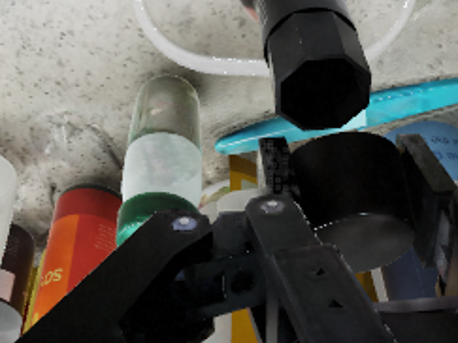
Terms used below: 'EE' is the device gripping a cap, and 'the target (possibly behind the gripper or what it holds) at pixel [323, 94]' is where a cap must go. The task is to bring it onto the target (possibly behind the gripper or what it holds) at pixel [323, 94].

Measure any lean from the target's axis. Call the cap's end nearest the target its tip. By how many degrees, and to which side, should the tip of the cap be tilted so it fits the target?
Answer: 3° to the left

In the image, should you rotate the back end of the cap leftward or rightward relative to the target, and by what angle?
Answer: Rightward, 3°

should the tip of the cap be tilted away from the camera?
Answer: yes

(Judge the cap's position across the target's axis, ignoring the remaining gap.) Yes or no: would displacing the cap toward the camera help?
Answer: Yes

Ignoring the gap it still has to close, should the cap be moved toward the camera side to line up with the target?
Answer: Yes
